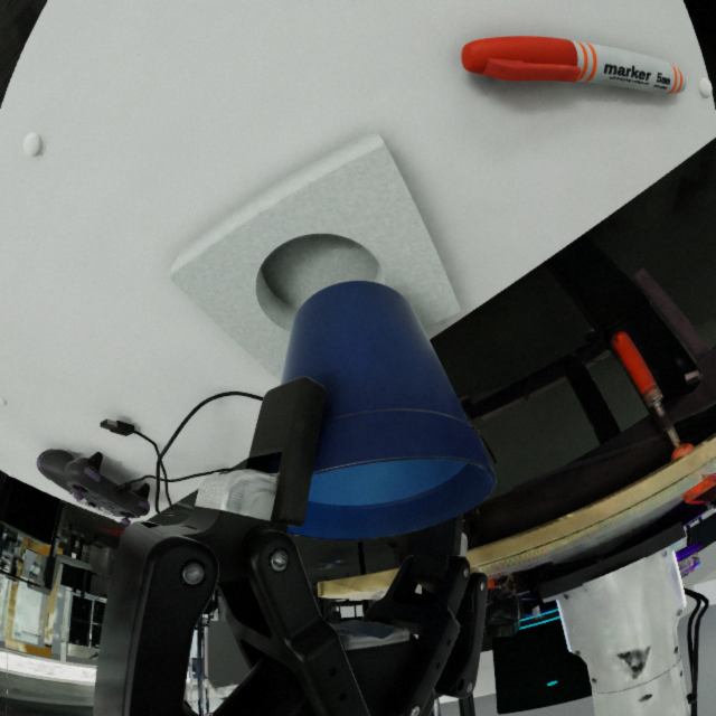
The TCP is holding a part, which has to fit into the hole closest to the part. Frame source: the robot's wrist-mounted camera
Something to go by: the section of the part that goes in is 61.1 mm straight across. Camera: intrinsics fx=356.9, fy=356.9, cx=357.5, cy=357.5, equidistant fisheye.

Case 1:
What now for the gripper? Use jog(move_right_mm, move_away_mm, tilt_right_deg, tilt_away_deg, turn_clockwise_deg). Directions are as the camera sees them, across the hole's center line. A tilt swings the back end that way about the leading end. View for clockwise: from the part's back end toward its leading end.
jog(-14.4, -10.0, 0, 0, 0)

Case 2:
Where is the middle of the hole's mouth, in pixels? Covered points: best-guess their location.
x=320, y=291

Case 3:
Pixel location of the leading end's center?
x=354, y=329

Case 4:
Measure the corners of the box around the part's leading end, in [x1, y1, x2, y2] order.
[292, 278, 414, 369]

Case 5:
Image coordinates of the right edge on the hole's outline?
x=385, y=286

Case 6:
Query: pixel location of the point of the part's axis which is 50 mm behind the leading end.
x=366, y=421

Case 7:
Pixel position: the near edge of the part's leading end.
x=352, y=278

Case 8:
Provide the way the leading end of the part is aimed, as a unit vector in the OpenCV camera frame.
[-0.10, -0.73, 0.68]

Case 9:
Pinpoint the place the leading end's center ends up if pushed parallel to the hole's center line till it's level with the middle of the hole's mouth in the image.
x=351, y=305

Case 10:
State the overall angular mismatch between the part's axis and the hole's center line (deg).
0°
